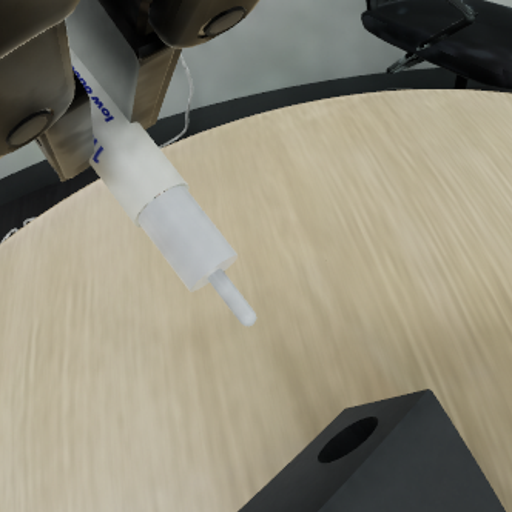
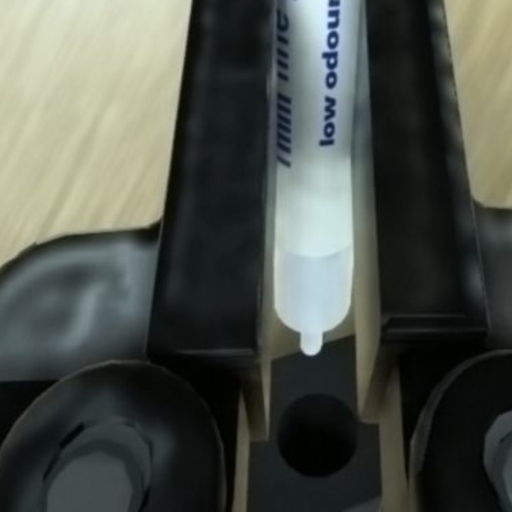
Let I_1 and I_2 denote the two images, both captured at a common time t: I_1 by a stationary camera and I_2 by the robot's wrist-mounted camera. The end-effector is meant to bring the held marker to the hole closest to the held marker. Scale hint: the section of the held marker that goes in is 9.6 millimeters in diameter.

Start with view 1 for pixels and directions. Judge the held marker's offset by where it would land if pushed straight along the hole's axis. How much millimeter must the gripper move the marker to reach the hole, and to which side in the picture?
1 mm to the right
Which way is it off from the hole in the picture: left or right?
Left
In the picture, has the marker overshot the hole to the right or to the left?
It has overshot to the left.
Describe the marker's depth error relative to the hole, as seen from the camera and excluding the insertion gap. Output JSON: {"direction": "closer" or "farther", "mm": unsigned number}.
{"direction": "closer", "mm": 3}
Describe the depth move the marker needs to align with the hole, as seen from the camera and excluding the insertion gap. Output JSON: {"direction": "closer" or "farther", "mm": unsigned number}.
{"direction": "farther", "mm": 3}
